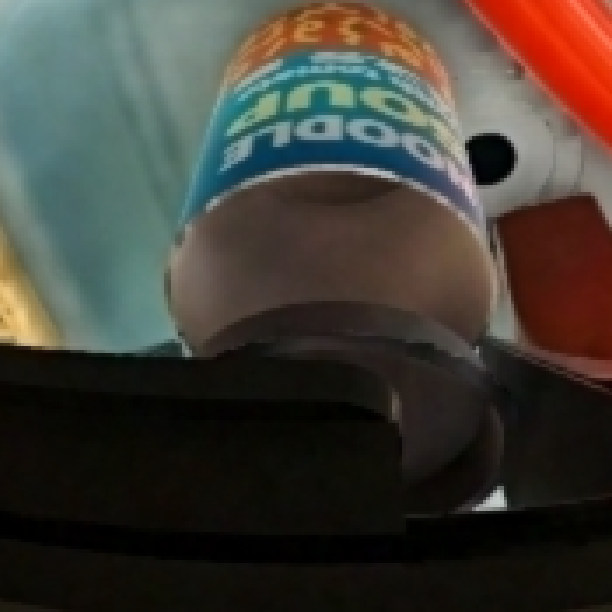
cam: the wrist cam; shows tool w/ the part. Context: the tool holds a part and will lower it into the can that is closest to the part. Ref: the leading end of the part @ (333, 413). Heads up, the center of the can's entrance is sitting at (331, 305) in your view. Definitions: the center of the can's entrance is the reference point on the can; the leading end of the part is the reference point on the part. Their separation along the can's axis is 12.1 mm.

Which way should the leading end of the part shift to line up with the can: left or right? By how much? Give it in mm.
left, 0.8 mm
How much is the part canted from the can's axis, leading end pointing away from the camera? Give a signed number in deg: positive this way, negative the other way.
-1
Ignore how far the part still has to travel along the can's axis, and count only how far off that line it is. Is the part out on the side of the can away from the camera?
Yes
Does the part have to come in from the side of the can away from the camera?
Yes
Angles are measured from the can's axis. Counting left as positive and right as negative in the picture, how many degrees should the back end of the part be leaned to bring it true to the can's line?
2°
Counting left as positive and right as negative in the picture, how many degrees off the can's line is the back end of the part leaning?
-2°
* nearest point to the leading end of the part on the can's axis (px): (330, 351)
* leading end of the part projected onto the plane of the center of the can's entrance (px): (334, 367)
